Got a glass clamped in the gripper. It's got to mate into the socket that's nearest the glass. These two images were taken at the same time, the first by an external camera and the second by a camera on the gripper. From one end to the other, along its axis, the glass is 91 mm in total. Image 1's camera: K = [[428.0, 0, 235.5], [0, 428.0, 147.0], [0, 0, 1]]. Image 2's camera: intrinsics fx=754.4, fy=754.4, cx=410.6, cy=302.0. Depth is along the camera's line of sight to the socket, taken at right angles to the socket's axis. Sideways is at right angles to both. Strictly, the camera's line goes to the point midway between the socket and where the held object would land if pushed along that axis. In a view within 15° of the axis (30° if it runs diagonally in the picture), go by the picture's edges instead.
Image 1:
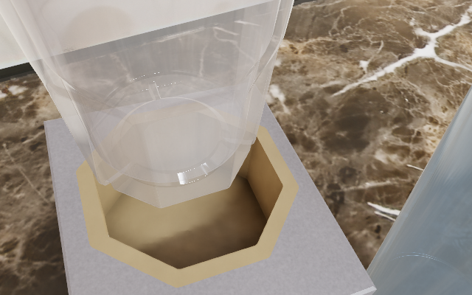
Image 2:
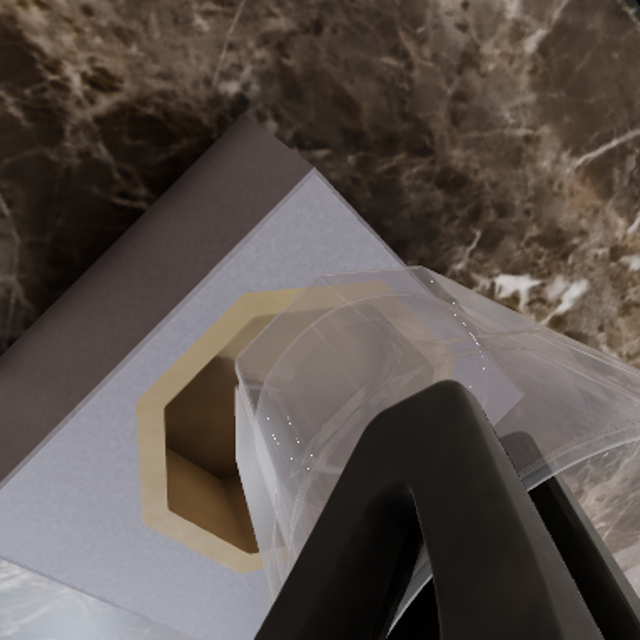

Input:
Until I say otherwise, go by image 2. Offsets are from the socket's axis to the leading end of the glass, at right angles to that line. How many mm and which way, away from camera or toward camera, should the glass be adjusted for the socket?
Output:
6 mm away from the camera.
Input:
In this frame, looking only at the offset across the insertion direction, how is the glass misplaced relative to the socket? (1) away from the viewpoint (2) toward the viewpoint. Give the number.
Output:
2
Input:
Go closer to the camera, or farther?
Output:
Farther.
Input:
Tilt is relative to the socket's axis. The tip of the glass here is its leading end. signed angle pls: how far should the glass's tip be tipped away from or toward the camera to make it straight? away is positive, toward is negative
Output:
-3°
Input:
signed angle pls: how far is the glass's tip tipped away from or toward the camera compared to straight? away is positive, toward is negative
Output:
+3°
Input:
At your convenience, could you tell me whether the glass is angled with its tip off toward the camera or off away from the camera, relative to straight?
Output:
Away
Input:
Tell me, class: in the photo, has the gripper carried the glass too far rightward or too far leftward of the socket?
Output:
It has carried it too far rightward.
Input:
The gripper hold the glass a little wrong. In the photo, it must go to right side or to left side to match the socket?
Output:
Left side
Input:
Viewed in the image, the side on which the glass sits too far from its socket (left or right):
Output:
Right
